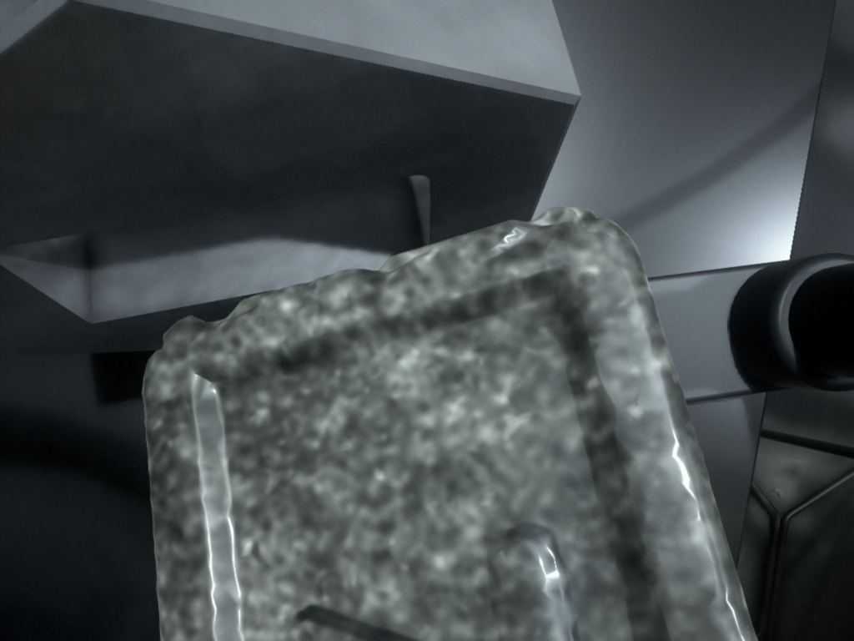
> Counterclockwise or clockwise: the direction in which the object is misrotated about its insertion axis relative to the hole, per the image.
counterclockwise
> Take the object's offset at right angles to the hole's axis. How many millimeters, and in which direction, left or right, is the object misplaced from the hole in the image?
18.0 mm, right
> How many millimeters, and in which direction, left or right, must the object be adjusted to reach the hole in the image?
18.0 mm, left
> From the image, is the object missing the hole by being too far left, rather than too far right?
No
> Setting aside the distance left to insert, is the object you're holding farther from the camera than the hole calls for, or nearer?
Nearer
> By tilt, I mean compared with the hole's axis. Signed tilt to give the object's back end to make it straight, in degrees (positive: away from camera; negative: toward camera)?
+2°
